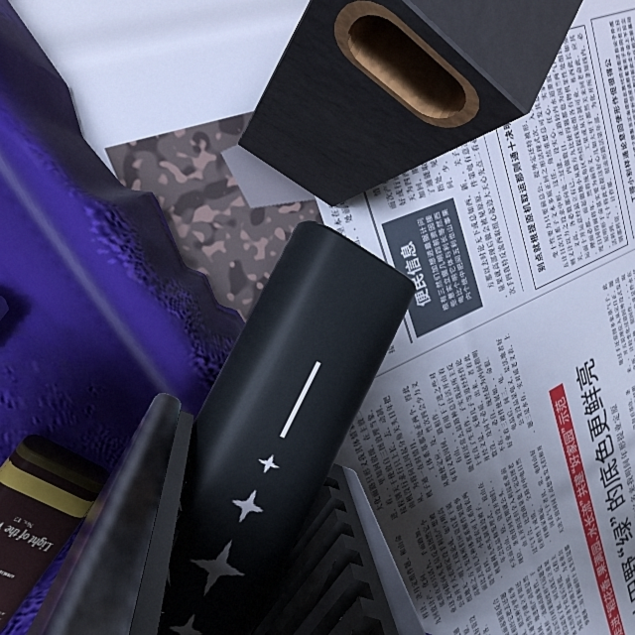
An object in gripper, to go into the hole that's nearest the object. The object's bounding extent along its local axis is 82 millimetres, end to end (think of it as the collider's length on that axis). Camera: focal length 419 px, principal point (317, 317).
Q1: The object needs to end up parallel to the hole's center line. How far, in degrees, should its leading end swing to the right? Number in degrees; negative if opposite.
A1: 0
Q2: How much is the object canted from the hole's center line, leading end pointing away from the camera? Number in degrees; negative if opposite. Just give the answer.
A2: 0
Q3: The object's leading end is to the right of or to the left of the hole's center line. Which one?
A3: Right
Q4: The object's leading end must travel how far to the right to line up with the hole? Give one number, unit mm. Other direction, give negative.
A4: -6.4
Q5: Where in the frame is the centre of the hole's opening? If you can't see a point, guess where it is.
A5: (406, 71)
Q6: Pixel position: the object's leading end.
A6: (358, 256)
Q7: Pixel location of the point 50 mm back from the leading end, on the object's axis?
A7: (203, 568)
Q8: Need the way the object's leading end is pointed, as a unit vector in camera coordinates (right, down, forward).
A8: [0.45, -0.89, 0.09]
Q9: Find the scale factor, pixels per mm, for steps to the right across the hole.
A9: 6.3
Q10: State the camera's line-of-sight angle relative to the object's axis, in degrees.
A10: 75 degrees
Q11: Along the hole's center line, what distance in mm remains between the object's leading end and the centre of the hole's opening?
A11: 30.1 mm
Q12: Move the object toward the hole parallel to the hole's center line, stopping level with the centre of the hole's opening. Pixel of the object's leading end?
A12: (442, 89)
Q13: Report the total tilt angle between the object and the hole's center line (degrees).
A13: 0 degrees
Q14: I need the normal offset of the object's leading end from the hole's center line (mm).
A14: 6.4 mm
